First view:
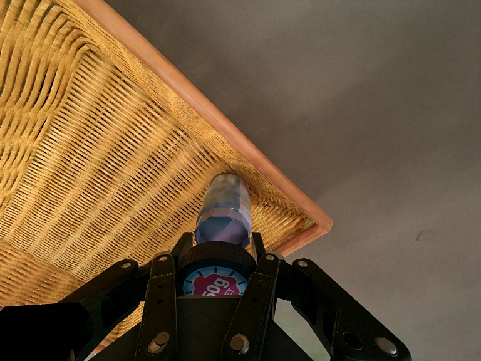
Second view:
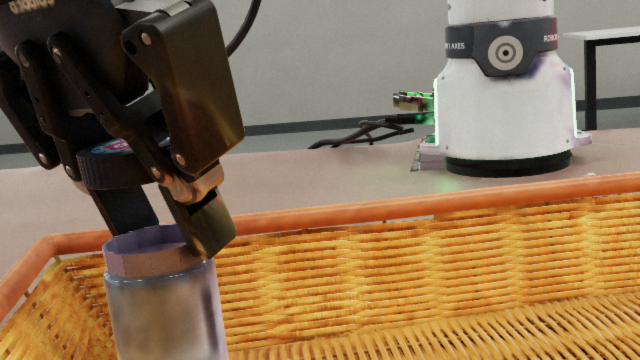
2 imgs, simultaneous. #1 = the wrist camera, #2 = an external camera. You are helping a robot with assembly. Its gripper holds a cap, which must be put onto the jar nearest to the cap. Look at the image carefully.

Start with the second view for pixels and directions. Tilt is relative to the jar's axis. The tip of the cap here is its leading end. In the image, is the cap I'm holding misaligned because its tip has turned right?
Yes
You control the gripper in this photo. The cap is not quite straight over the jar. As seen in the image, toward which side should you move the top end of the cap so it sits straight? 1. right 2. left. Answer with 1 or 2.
1
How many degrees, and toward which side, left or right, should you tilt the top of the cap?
3 degrees, right
